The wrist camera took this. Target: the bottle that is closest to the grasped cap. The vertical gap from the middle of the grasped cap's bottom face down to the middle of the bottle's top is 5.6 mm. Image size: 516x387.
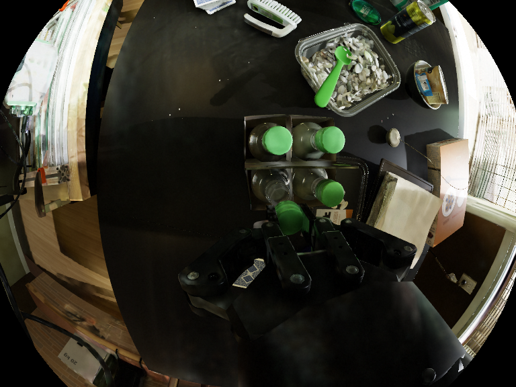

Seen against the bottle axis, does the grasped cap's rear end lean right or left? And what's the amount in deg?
0 deg
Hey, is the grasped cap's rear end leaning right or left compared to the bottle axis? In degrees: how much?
0 deg
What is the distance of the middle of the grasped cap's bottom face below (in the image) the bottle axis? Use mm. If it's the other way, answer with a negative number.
+12.4
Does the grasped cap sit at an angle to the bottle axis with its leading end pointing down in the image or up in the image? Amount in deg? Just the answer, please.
Up, 9 deg
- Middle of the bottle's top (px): [280, 198]
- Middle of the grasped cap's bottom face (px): [286, 212]
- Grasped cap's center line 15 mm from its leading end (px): [289, 221]
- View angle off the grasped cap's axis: 31 deg
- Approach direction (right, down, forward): [-0.06, -0.24, 0.97]
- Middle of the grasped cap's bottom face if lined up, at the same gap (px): [281, 199]
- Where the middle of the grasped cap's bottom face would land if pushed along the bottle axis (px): [285, 210]
